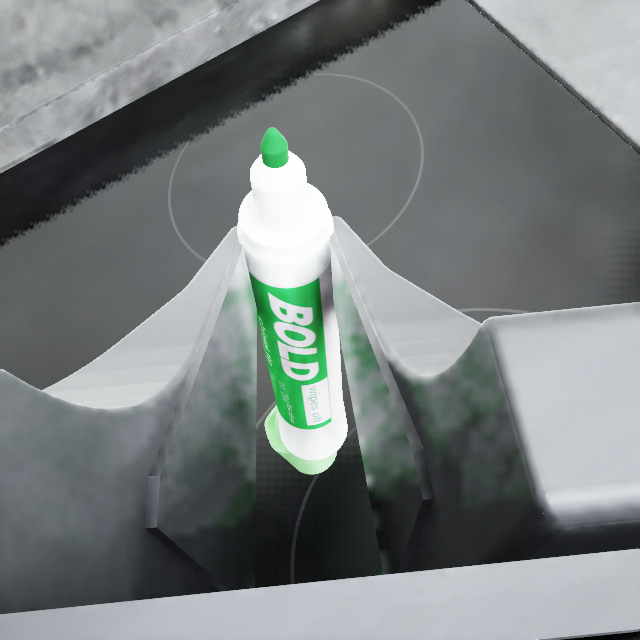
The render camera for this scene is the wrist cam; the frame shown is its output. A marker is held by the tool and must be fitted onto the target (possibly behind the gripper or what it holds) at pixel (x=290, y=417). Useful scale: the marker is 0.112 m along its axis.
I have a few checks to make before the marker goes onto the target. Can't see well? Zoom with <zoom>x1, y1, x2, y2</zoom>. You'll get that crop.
<zoom>250, 350, 380, 480</zoom>
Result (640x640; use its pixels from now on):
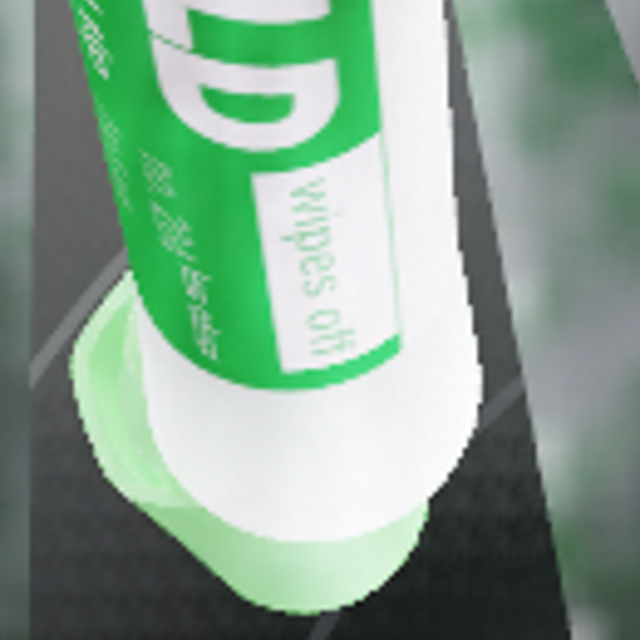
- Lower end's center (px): (313, 386)
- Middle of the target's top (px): (200, 331)
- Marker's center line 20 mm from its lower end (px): (291, 230)
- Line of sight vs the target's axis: 28°
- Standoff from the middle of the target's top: 3.4 mm
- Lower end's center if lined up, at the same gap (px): (185, 308)
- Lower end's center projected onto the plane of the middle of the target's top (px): (327, 409)
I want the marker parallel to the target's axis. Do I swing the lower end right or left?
Right
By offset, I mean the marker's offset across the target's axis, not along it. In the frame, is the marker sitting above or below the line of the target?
Below
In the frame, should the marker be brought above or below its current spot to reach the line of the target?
Above
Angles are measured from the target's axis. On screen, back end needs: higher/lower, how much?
Lower, 2°
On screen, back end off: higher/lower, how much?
Higher, 2°
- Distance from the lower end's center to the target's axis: 9.5 mm
